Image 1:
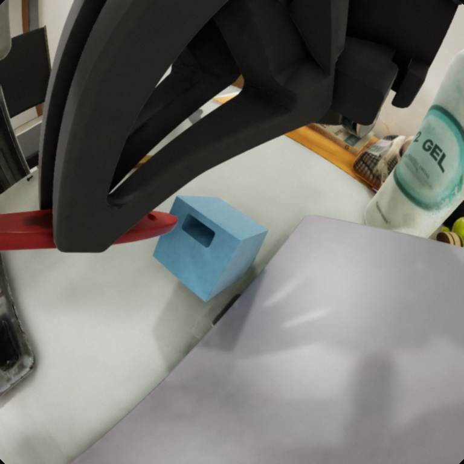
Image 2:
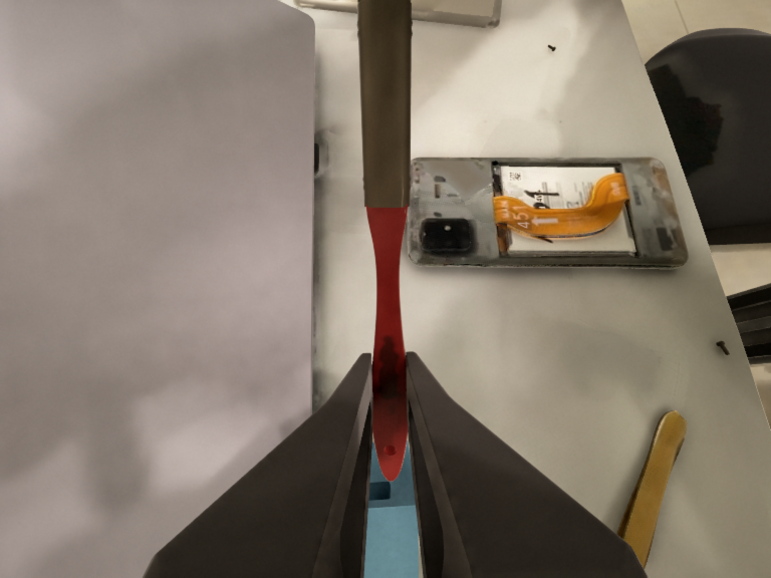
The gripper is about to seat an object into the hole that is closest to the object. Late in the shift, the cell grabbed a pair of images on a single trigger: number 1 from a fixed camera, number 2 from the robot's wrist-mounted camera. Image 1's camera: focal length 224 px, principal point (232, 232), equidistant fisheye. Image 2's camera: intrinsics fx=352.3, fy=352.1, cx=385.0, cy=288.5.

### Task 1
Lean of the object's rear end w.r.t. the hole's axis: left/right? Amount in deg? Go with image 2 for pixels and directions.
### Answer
right, 1°
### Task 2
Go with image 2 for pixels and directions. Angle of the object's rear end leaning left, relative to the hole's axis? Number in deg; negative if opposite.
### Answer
-1
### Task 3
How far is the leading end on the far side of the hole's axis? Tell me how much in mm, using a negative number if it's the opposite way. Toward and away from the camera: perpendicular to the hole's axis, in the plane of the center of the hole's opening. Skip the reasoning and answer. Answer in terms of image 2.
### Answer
0.3
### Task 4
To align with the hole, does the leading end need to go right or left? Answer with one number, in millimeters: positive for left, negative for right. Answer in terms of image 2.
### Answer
8.0
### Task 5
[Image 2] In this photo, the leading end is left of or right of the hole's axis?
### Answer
right
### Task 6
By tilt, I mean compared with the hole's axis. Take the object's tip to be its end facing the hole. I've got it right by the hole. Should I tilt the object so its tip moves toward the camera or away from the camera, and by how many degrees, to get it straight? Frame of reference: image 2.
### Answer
Tip toward the camera, 3°
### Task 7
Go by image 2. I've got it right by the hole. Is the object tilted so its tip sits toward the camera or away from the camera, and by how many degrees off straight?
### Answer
Tip away from the camera, 3°
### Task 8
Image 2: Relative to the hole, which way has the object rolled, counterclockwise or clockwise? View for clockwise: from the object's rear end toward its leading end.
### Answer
clockwise
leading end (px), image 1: (174, 221)
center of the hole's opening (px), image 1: (197, 230)
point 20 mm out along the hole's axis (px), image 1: (164, 236)
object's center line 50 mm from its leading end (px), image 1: (51, 228)
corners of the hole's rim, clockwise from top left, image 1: (187, 212), (216, 233), (207, 249), (180, 228)
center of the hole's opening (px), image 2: (369, 491)
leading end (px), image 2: (391, 476)
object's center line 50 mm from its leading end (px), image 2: (389, 355)
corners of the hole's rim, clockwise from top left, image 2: (348, 483), (390, 481), (391, 499), (347, 501)
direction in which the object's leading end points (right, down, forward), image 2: [0.02, 0.94, 0.34]
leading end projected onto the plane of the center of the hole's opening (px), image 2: (391, 489)
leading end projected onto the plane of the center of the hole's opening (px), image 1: (183, 220)
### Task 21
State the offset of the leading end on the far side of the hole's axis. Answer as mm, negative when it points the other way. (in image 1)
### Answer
6.4
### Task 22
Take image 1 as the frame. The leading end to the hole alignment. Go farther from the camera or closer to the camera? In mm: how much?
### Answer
closer, 6.4 mm
